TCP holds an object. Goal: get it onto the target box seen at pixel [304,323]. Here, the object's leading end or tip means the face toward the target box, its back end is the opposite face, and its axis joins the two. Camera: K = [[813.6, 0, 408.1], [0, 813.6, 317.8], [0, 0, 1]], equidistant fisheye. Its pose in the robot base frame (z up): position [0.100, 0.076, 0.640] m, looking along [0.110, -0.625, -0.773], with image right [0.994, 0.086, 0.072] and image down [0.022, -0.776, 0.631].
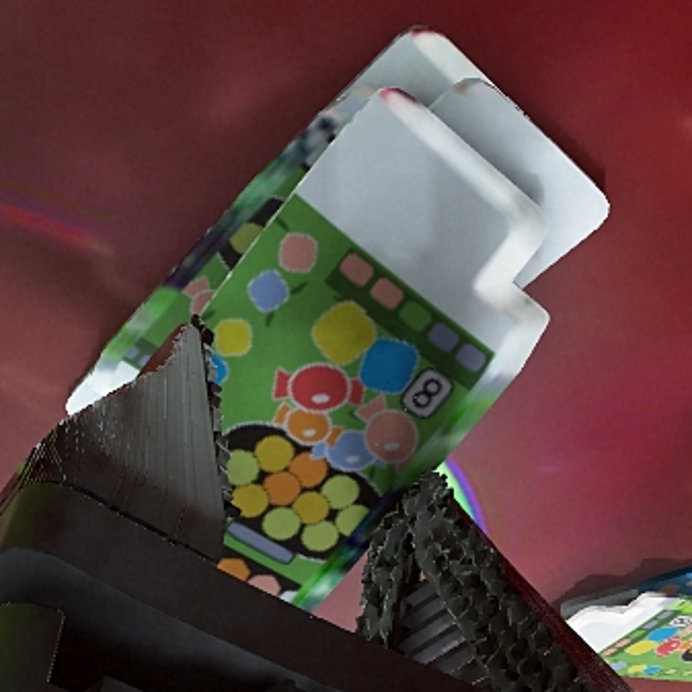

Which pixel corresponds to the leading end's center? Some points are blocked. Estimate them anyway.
(294, 433)
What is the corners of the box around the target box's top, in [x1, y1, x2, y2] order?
[90, 83, 605, 509]
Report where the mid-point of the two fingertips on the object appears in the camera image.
(299, 422)
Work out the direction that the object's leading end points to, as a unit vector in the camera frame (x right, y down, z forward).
[-0.27, -0.32, 0.91]
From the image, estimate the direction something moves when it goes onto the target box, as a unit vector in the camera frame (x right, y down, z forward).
[-0.07, -0.63, 0.77]
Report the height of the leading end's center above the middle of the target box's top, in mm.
27 mm
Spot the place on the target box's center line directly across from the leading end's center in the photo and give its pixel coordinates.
(300, 411)
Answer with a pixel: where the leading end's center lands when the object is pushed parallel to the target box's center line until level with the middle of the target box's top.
(298, 345)
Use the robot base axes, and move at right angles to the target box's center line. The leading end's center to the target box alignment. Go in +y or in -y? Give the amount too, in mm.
+y, 6 mm
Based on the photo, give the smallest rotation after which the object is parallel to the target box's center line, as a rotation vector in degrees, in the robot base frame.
[20, -10, 0]
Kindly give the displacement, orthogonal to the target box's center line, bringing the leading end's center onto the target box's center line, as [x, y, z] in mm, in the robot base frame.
[1.3, 6.4, 0.0]
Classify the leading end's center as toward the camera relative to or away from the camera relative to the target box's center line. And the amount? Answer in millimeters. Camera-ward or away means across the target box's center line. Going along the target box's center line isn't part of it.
Away, 6 mm
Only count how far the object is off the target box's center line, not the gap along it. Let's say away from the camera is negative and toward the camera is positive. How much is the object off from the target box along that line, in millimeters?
-6 mm
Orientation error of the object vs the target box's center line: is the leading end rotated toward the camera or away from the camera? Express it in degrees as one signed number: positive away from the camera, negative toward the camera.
+20
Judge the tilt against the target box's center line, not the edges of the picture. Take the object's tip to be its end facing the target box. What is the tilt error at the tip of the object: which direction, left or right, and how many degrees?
Left, 9°
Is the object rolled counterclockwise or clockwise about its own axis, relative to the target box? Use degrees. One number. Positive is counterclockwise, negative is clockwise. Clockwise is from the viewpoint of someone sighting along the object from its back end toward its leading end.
0
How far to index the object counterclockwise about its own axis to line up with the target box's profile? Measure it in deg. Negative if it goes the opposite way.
0
